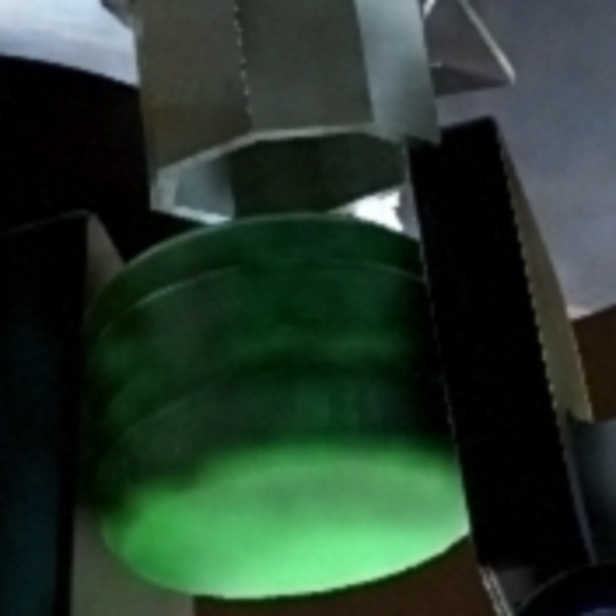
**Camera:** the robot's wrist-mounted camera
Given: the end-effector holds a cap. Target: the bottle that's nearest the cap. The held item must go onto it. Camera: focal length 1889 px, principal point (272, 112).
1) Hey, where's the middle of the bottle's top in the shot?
(295, 177)
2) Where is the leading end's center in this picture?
(268, 296)
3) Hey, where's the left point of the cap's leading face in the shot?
(83, 321)
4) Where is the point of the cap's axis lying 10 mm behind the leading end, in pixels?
(285, 430)
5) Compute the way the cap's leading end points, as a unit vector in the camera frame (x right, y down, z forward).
[-0.12, -0.83, 0.54]
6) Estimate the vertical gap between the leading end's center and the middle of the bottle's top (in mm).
7.1
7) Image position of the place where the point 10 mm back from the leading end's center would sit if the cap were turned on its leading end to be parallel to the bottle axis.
(287, 440)
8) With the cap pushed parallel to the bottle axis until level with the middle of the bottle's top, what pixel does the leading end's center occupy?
(255, 198)
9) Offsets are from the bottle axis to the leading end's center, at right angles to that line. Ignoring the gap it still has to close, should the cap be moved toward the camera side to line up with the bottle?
Yes
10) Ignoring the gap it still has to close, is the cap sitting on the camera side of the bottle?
No
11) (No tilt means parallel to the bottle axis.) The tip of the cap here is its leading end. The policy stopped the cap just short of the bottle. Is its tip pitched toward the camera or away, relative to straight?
Its tip is pitched away from the camera.
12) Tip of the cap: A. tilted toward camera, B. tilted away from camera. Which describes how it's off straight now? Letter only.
B
